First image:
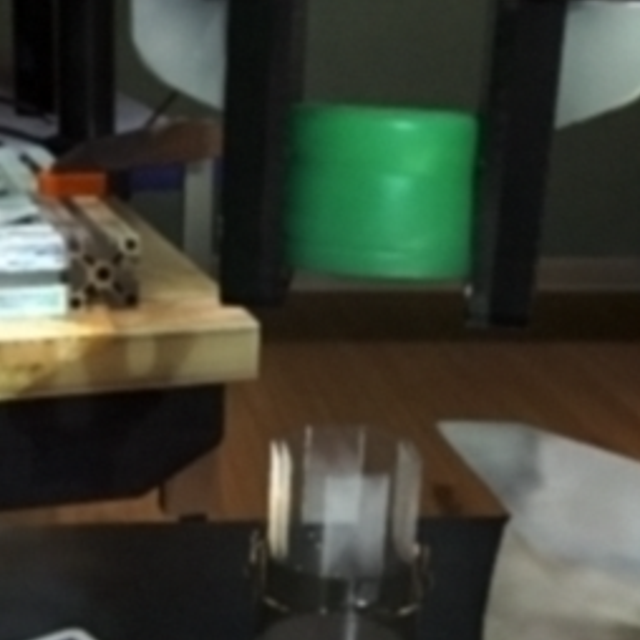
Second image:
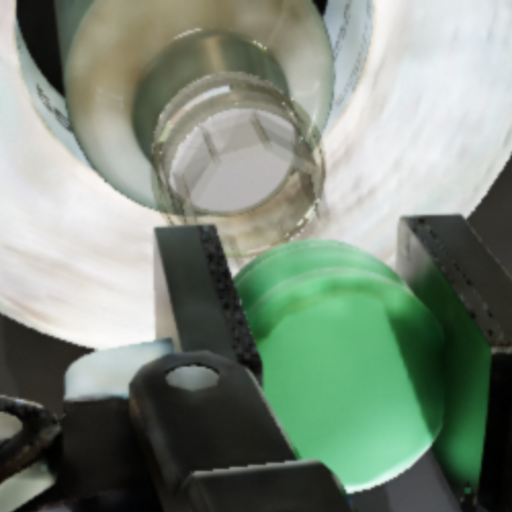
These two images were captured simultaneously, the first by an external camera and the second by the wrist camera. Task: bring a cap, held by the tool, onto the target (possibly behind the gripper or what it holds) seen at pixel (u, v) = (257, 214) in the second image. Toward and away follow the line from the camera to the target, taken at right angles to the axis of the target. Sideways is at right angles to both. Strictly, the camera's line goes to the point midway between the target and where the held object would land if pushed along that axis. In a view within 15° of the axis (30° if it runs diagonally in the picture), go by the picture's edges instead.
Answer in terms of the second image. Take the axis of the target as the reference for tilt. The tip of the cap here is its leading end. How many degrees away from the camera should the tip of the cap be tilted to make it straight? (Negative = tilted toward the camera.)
-6°
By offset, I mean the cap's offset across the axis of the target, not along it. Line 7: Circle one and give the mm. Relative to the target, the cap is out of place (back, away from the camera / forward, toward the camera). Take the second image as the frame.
Back, away from the camera, 7 mm
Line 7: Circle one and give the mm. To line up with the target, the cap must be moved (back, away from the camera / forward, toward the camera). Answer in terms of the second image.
Forward, toward the camera, 7 mm
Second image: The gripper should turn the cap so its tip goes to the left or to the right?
So the tip goes to the right.
